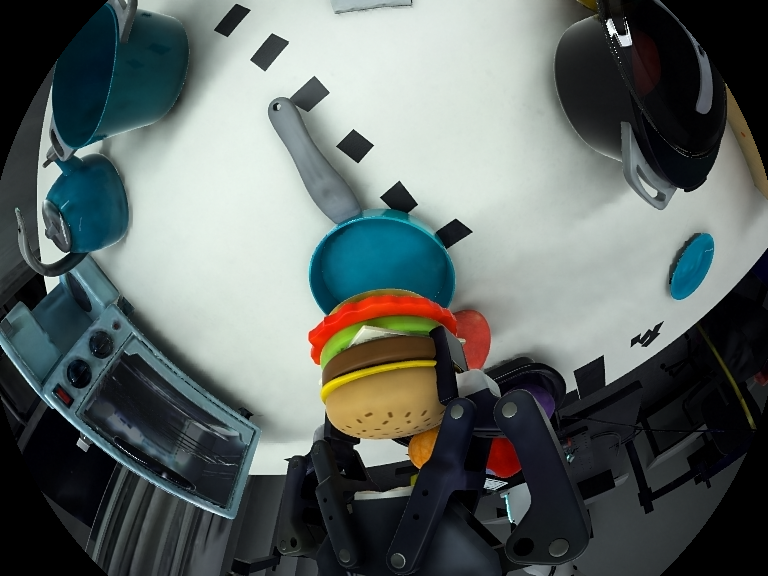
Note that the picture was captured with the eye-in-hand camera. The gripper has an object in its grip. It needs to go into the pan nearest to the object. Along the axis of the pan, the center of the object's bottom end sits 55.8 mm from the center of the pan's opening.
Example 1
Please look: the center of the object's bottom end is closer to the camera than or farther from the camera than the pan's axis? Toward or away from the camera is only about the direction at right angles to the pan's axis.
Closer

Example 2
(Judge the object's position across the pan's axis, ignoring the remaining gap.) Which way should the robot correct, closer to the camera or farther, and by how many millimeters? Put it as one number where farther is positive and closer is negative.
+16.4 mm

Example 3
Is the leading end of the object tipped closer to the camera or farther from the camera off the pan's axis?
Closer

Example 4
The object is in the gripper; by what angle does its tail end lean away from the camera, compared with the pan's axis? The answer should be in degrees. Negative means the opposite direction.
+12.2

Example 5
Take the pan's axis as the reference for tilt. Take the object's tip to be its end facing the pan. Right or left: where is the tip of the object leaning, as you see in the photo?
left

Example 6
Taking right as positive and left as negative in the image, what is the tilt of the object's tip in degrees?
-13.6°
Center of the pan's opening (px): (380, 287)
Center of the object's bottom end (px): (380, 321)
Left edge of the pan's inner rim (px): (310, 278)
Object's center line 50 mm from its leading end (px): (395, 405)
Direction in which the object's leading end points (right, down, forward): [-0.15, -0.75, 0.65]
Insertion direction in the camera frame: [0.07, -0.58, 0.81]
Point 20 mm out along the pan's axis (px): (378, 303)
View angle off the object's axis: 56.1°
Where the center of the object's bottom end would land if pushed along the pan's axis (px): (386, 269)
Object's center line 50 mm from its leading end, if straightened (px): (371, 396)
